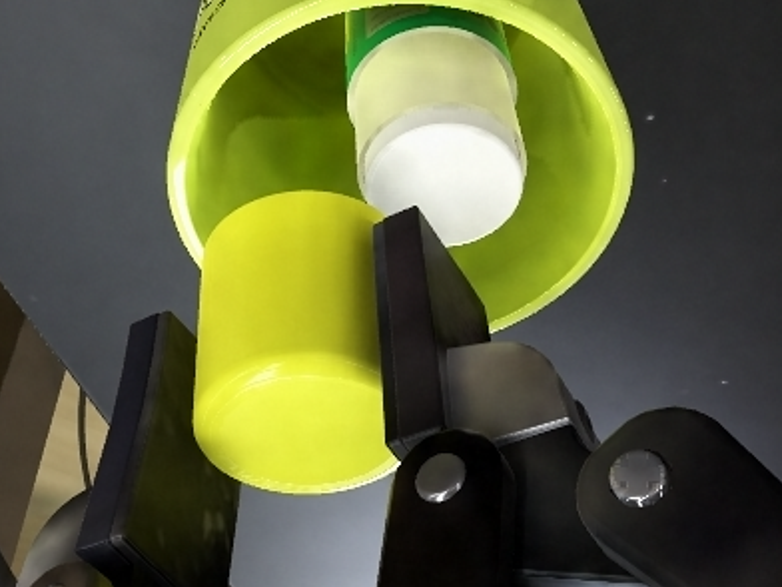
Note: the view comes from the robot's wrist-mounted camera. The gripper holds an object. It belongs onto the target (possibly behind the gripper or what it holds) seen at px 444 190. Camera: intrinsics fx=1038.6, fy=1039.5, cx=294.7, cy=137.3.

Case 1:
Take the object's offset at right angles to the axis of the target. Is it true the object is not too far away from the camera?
No
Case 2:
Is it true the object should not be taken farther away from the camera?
Yes
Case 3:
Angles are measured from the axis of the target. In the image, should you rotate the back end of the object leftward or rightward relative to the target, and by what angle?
Leftward, 2°
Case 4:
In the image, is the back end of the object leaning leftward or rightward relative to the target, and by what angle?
Rightward, 2°
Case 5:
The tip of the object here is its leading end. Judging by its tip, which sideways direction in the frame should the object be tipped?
Right
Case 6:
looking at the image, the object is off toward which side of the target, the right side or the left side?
the left side
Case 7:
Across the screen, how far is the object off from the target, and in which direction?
22 mm to the left
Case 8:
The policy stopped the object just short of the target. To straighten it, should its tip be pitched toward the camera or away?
Its tip should be pitched away from the camera.
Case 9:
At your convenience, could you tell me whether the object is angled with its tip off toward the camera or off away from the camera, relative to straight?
Toward
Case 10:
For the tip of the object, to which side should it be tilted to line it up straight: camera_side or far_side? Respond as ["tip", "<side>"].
["tip", "far_side"]
